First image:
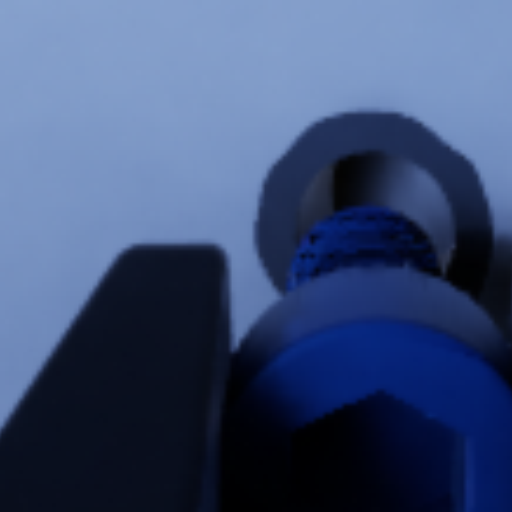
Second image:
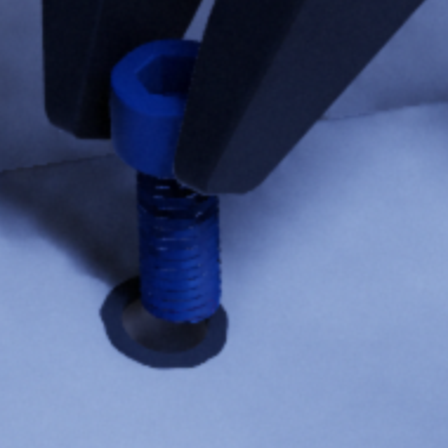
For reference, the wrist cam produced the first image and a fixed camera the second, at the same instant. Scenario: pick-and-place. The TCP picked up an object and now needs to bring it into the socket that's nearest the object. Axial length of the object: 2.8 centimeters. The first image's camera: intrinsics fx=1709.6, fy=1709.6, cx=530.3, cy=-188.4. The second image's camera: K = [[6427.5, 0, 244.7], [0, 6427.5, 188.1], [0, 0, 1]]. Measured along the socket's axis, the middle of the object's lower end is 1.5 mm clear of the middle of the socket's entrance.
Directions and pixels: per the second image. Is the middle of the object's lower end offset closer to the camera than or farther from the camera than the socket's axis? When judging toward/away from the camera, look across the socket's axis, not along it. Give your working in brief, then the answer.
The second image: leading end at [181, 301], socket at [165, 321]
The first image: leading end at [365, 278], socket at [373, 232]
Let g be the gap along the axis, d the offset away from the second image's camera, and s the offset to the right in the second image
s ≈ 1.2 mm
In the second image it looks 2.2 mm out along the axis: 0.7 g + 0.71 d = 2.2
In the first image it looks 1.0 mm across the axis (right is positive): 0.9 d - 0.43 s = 1.0
Solving: g = 1.4 mm, d = 1.7 mm
=> farther

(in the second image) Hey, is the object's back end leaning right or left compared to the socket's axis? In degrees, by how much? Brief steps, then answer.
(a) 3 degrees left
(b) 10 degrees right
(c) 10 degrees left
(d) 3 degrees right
Leading end at [181, 301]
20 mm back along its center line: [176, 142]
If it were straight, that would be at [209, 159]
The difference has a component of 35.8 px left
At about 10.21 px/mm, that's 35.8 / 10.21 = 3.5 mm
Its back end leans asin(3.5 / 20) = 10° that way, so its leading end points right
=> c

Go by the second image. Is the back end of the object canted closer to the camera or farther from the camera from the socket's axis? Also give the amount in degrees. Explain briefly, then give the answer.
If it were straight, the object would be seen about 45° from end-on
It's seen about 51° from end-on
Its back end leans 51 - 45 = 6° farther from the camera, so its leading end points closer to the camera
=> farther, 6 degrees
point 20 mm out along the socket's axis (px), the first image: [288, 352]
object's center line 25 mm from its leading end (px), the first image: [373, 456]
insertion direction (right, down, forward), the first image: [0.09, -0.01, 1.00]
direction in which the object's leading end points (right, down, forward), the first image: [-0.11, -0.01, 0.99]
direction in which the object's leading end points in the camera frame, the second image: [0.02, 0.79, 0.62]
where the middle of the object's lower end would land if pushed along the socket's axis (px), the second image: [179, 311]
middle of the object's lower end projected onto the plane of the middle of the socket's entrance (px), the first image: [370, 270]

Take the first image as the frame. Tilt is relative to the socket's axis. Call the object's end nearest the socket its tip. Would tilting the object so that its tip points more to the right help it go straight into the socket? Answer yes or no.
yes

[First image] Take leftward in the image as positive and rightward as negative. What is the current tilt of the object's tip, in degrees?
11°
